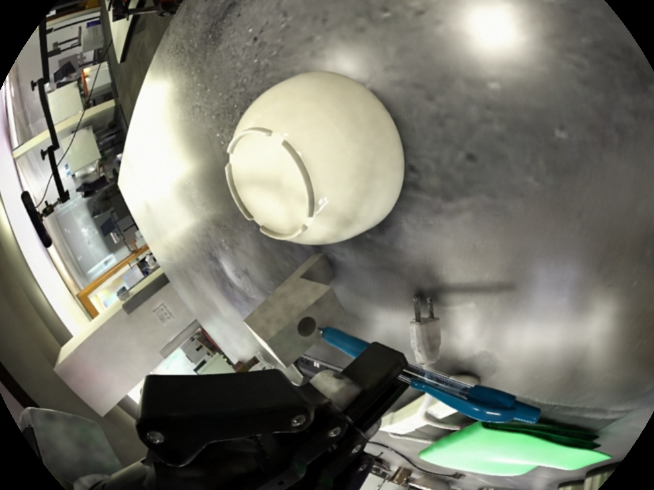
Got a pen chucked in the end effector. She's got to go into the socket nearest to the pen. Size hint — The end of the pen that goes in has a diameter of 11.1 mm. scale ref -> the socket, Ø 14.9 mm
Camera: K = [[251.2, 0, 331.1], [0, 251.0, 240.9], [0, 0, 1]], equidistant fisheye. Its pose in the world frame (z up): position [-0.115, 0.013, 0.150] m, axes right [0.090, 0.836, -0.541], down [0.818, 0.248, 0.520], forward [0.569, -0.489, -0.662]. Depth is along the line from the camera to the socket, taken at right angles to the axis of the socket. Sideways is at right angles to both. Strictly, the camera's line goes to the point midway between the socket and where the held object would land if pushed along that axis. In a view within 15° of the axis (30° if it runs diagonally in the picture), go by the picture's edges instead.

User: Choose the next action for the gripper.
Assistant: Tilt the pen's tail end 4° further from the camera, pivoting on its leading end. Shift the pen 2.9 mm toward the bottom of the picture and 5.5 mm nearer to the camera. Then push it straight in.

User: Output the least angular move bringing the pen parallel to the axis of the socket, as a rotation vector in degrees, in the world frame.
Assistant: [-2, 0, -4]

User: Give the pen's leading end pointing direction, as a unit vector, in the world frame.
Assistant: [0.44, -0.86, -0.25]

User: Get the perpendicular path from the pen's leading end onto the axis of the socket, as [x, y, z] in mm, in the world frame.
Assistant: [-3.2, -2.5, 4.7]

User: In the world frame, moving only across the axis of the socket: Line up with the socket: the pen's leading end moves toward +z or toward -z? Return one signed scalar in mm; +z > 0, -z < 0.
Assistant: 4.7
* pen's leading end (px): (318, 328)
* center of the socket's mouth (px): (306, 326)
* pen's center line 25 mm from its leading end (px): (339, 339)
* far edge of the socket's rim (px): (314, 330)
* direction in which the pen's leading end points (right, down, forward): [-0.55, 0.01, 0.84]
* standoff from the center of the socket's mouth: 5.2 mm
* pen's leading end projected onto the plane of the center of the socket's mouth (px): (314, 326)
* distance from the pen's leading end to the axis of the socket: 6.2 mm
